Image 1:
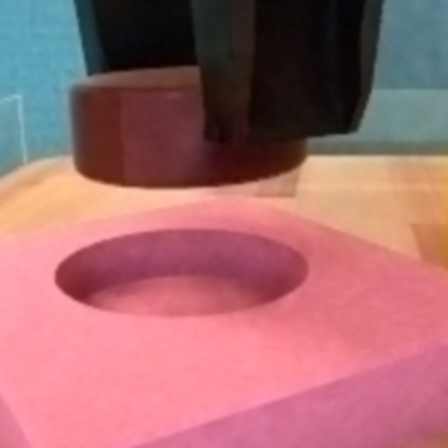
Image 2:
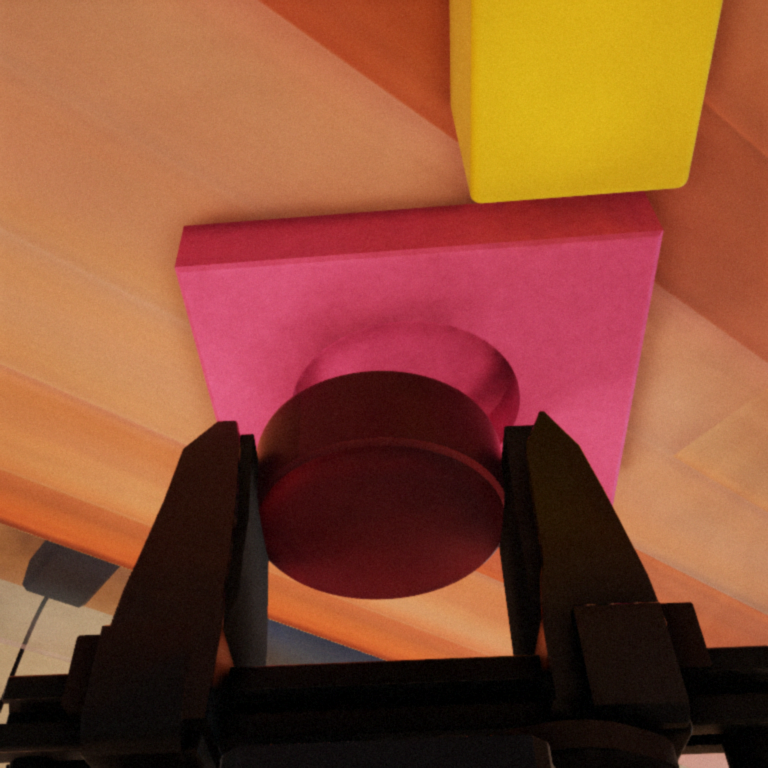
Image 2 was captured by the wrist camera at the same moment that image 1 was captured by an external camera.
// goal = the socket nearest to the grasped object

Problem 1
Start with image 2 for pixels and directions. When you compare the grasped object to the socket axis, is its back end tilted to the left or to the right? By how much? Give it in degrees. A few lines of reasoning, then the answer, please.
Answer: Leading end at (378, 454)
10 mm back along its center line: (380, 499)
If it were straight, that would be at (380, 498)
The difference has a component of 0.8 px to the left
At about 5.99 px/mm, that's 0.8 / 5.99 = 0.1 mm
Its back end leans asin(0.1 / 10) = 1° that way, so its leading end points to the right
Answer: 1 degree left

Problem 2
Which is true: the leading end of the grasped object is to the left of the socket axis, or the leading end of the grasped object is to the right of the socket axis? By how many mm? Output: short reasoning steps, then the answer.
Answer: Leading end at (378, 454), socket at (406, 410)
Gap along the axis ≈ 16.3 mm
Pushed straight in, it lands at (375, 390)
Its miss has a component of 29.3 px to the left
Scale that way ≈ 5.24 px/mm
Offset = 29.3 / 5.24 = 5.6 mm
Answer: 5.6 mm left

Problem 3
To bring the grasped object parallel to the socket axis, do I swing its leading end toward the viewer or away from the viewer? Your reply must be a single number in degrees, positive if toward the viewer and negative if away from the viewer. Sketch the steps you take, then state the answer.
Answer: If it were straight, the grasped object would be seen about 48° from end-on
It's seen about 48° from end-on
Its back end leans 48 - 48 = 0°
Answer: 0

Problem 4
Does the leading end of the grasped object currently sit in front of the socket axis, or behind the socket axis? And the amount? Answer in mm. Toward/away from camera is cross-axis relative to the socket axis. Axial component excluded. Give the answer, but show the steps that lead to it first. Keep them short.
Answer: Image 2: leading end at (378, 454), socket at (406, 410)
Image 1: leading end at (190, 164), socket at (180, 265)
Let g be the gap along the axis, d the offset away from image 2's camera, and s the offset to the right in image 2
s ≈ -5.6 mm
In image 2 it looks 7.3 mm out along the axis: 0.7 g + 0.71 d + 0.02 s = 7.3
In image 1 it looks 17.9 mm out along the axis: 0.94 g - 0.16 d - 0.3 s = 17.9
Solving: g = 16.3 mm, d = -5.6 mm
Answer: 5.6 mm in front
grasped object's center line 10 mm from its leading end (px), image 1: (187, 110)
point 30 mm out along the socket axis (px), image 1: (173, 95)
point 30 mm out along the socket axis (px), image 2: (417, 535)
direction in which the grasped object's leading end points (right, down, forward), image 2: [-0.03, -0.68, 0.73]
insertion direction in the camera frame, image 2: [-0.04, -0.68, 0.73]
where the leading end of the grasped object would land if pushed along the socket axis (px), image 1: (193, 251)
